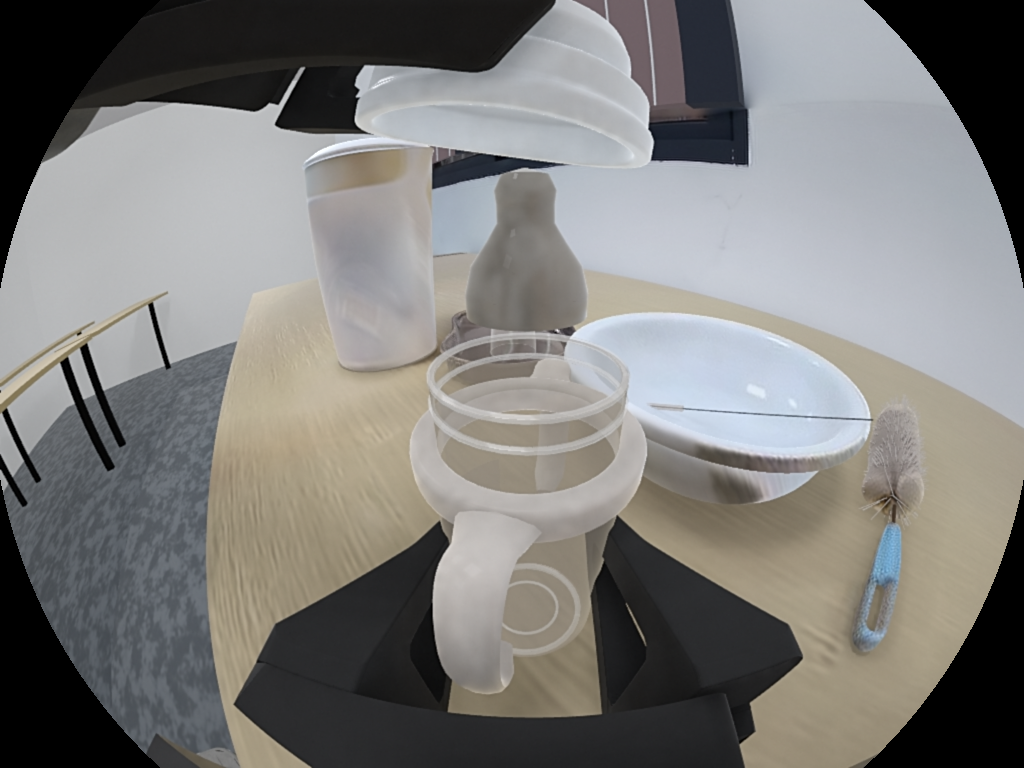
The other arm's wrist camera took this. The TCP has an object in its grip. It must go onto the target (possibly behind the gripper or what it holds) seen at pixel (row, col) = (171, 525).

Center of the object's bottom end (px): x=502, y=139
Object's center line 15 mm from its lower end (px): x=515, y=66
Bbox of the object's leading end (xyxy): [354, 101, 650, 169]
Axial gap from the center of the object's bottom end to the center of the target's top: 5 mm
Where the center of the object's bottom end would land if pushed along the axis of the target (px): x=503, y=167
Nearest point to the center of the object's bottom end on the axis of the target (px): x=524, y=145
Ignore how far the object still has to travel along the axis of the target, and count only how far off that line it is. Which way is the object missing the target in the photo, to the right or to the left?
It's missing it to the left.
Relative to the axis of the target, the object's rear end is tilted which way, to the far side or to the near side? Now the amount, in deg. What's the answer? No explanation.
3 degrees to the near side
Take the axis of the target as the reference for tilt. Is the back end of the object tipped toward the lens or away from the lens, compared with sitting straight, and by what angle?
Toward the lens, 3°
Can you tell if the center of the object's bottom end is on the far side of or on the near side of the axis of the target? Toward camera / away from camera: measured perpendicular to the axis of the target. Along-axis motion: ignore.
Near side
